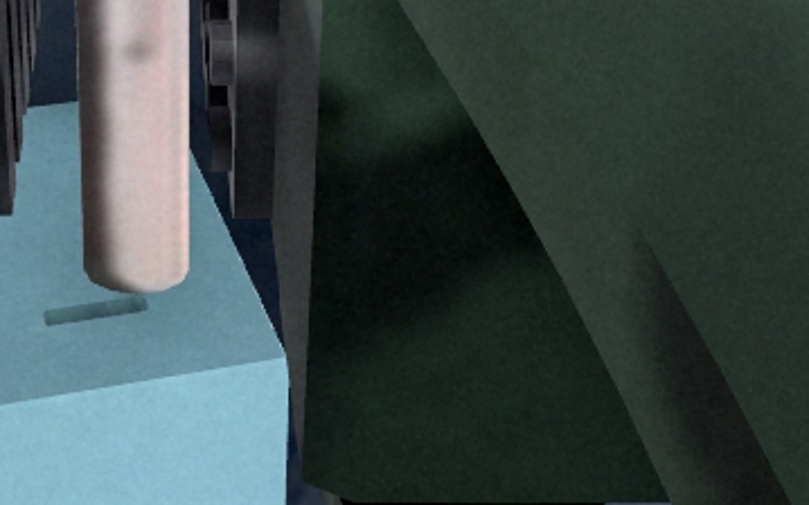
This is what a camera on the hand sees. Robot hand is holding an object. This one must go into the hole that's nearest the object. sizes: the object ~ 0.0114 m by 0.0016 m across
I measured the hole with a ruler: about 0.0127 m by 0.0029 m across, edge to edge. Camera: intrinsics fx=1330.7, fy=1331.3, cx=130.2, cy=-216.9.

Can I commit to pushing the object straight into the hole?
No. Roll the object 14° counterclockwise, as seen from its tail end. Move the object 4.7 mm left and 13.1 mm away from the camera. Then guide it straight in.
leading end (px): (136, 291)
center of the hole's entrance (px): (95, 310)
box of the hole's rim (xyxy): [41, 295, 149, 326]
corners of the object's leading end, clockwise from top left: (92, 286), (180, 286), (180, 296), (91, 295)
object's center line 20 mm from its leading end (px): (134, 126)
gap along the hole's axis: 12.9 mm
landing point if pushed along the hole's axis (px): (137, 389)
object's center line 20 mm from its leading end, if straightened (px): (134, 128)
